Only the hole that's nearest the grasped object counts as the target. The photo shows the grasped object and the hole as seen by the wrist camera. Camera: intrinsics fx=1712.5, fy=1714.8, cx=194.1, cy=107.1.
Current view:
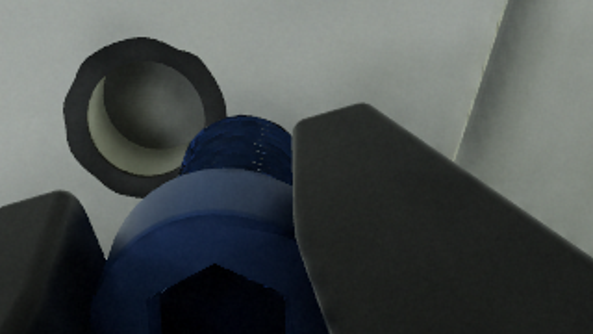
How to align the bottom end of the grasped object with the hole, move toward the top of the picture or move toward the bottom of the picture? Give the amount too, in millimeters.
1.1 mm down
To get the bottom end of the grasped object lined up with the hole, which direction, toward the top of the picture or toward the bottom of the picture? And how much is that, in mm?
1.1 mm down
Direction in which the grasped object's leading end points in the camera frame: [0.07, -0.24, 0.97]
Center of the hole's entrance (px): [145, 119]
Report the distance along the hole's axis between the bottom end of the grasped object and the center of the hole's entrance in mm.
Unclear when looking along the axis: probably 19 to 33 mm. A look from the side would settle it.
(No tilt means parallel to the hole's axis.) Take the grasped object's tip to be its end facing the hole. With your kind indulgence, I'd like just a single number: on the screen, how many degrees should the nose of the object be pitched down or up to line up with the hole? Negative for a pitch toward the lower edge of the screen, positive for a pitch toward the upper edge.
-2.3°
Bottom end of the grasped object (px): [244, 174]
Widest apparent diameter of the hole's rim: 119 px
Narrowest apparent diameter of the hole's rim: 114 px
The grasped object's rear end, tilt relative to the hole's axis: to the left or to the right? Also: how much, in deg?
0.5 deg right
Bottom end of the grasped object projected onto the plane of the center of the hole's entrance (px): [258, 108]
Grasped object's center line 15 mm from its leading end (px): [232, 249]
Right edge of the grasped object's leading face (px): [308, 175]
